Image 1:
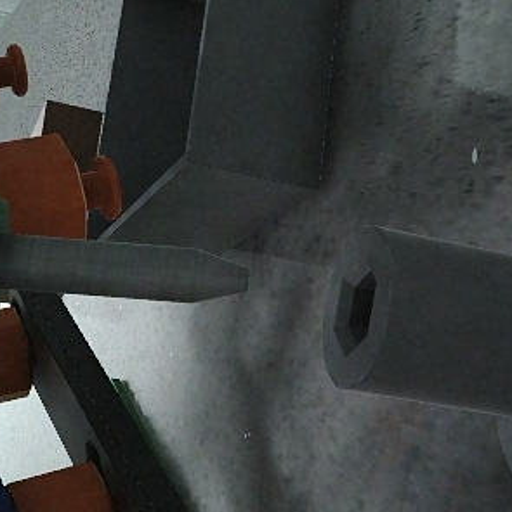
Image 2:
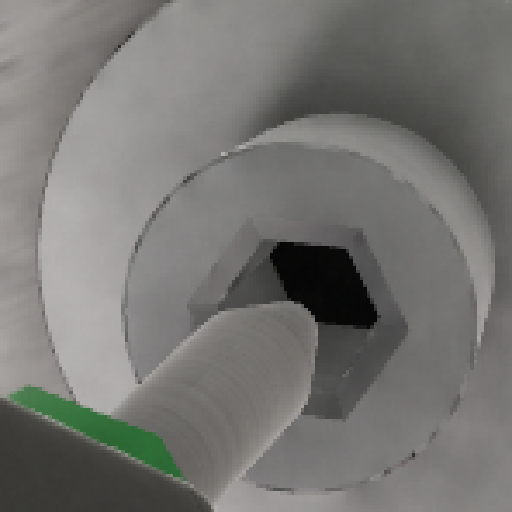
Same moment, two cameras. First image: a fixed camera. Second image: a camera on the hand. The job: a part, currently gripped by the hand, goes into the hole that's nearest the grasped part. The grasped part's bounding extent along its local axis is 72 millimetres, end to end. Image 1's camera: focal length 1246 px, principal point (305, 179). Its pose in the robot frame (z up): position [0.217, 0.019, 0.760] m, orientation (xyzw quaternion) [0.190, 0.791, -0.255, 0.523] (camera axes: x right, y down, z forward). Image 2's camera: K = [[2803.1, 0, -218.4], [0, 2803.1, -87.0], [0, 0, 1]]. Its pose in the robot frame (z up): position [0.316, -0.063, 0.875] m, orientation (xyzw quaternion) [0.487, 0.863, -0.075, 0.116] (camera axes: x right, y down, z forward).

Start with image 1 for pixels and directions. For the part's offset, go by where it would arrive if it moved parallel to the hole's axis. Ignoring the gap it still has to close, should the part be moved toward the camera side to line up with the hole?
No

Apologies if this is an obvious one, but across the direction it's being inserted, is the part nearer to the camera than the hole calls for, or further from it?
nearer
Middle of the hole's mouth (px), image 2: (297, 318)
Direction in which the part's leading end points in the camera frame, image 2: [0.49, -0.22, 0.84]
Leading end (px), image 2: (293, 326)
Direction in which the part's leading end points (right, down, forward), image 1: [1.00, 0.08, 0.02]
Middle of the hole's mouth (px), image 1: (354, 306)
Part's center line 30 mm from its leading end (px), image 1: (11, 261)
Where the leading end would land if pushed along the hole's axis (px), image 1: (360, 301)

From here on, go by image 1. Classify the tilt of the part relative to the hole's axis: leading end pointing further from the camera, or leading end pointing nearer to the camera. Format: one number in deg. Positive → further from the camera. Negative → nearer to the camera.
-19

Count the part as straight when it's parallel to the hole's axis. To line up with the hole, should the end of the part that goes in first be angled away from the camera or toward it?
away

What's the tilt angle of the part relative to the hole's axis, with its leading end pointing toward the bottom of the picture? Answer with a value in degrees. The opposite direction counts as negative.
-6

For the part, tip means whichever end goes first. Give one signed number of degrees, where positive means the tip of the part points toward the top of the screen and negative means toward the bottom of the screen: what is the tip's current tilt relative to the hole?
6
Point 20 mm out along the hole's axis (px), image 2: (262, 362)
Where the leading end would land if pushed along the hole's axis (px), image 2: (317, 295)
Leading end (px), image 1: (249, 280)
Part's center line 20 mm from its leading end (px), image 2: (160, 459)
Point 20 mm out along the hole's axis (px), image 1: (210, 279)

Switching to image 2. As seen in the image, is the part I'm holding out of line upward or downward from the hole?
upward

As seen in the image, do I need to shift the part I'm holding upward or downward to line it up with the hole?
downward
